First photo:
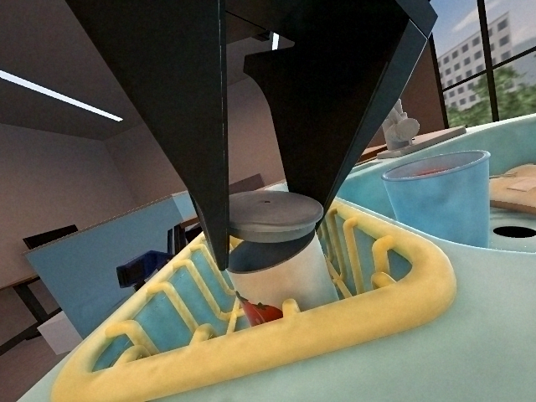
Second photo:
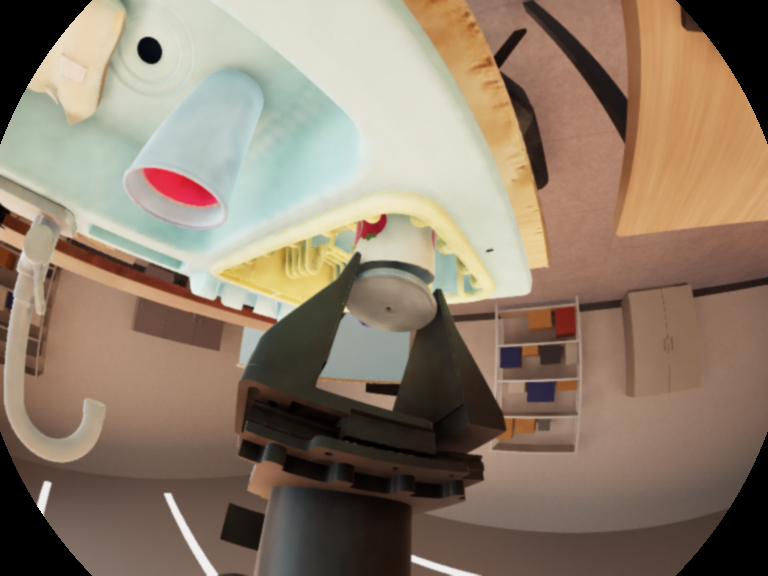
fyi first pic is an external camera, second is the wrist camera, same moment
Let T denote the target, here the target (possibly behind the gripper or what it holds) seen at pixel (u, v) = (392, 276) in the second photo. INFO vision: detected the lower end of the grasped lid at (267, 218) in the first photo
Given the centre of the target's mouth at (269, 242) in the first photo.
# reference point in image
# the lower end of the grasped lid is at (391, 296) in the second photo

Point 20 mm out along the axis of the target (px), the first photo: (253, 204)
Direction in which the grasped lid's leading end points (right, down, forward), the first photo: [-0.01, 0.95, 0.30]
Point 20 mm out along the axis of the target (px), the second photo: (389, 313)
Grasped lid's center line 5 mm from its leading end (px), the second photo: (389, 304)
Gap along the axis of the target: 12.4 mm
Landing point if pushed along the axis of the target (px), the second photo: (393, 273)
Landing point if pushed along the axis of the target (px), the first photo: (277, 242)
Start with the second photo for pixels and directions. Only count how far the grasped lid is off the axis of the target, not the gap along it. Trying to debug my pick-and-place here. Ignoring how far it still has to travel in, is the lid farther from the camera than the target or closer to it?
Closer
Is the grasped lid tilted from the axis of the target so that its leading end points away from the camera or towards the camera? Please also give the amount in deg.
22° away
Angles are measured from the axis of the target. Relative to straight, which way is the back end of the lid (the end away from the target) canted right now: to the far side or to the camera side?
Camera side
